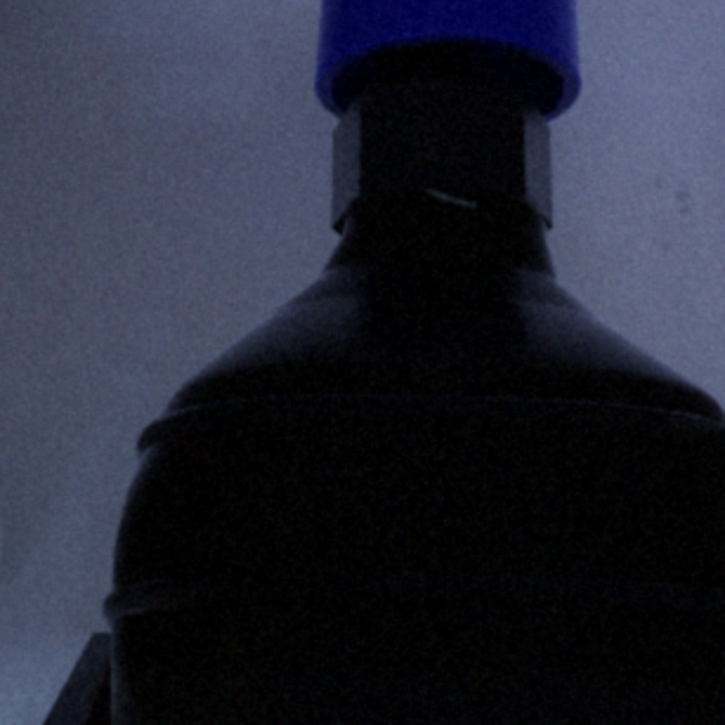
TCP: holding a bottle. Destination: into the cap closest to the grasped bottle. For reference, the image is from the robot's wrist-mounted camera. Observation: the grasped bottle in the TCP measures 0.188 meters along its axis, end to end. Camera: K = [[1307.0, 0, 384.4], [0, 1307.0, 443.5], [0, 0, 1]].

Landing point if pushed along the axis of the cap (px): [441, 111]
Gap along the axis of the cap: 2.4 mm
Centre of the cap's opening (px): [446, 93]
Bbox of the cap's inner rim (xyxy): [330, 42, 564, 136]
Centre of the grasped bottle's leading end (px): [441, 128]
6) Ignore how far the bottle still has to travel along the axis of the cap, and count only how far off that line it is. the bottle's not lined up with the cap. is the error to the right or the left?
to the left
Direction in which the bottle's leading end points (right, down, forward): [0.01, -0.96, 0.27]
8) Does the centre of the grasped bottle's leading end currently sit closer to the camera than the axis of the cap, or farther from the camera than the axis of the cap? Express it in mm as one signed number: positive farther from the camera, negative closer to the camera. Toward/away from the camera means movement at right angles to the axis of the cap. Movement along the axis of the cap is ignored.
5.4
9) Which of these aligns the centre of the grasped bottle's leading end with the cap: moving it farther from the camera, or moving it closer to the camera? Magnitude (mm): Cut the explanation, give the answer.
5.4 mm closer
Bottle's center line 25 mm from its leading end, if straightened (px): [439, 322]
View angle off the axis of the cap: 67°
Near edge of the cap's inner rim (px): [447, 41]
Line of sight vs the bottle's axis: 61°
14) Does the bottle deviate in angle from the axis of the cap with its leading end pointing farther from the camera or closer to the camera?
Farther
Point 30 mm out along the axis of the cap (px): [444, 333]
